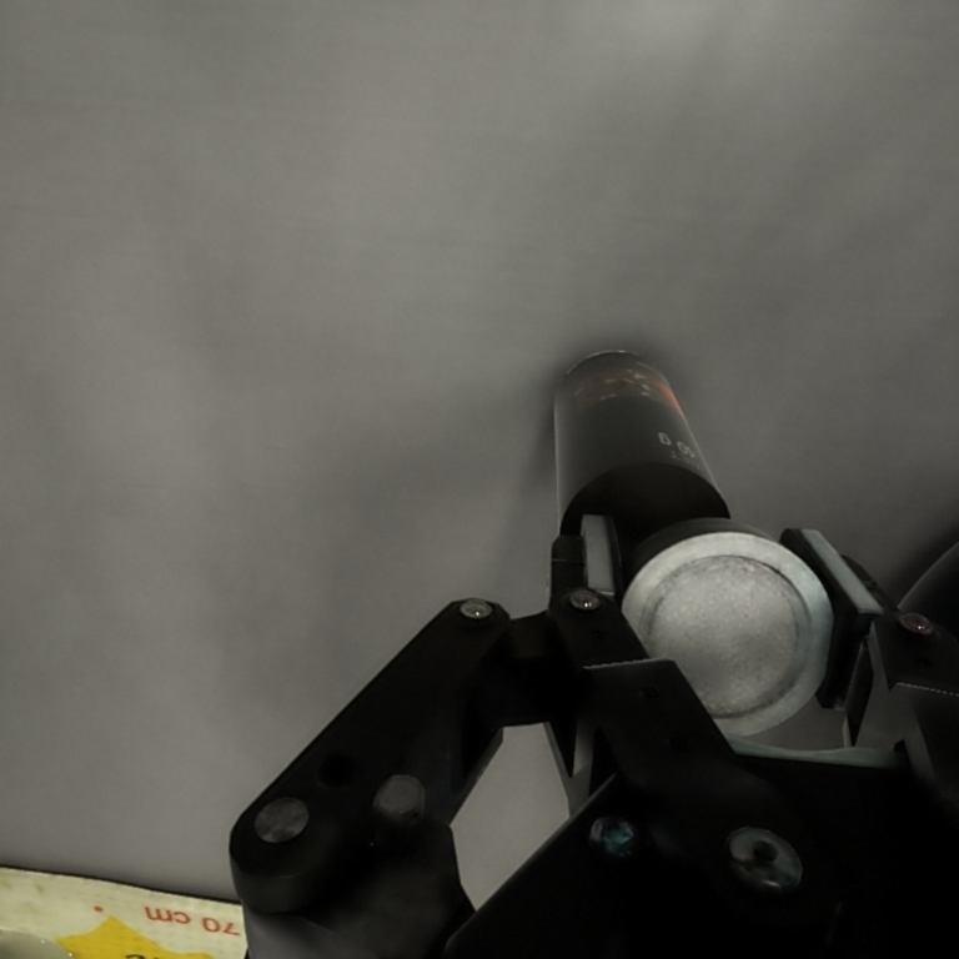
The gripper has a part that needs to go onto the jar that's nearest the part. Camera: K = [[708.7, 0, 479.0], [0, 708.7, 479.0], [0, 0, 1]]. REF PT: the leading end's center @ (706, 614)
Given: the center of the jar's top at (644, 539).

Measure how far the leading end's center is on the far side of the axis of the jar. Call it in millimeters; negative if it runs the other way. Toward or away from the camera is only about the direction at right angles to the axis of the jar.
5

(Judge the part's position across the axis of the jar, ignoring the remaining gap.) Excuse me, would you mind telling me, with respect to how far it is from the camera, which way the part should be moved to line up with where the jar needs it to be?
Nearer the camera

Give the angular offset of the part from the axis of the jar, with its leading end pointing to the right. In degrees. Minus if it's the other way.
-6

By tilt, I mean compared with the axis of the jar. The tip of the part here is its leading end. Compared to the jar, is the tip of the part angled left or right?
Left.

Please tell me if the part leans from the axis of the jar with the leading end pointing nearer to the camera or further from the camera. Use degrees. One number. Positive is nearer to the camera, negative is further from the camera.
-16

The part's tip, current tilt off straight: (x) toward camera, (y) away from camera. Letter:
y

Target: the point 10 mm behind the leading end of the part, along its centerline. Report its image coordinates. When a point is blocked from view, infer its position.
(719, 632)

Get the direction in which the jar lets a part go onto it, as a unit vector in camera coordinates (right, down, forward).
[0.08, -0.45, 0.89]

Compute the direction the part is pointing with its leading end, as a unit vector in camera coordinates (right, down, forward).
[0.07, -0.16, 0.98]

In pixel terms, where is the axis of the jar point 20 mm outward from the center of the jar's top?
(656, 588)

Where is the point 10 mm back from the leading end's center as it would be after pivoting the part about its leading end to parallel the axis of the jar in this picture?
(717, 646)

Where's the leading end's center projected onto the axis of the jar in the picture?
(660, 605)

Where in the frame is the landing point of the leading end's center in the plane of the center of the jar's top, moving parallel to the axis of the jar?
(684, 547)
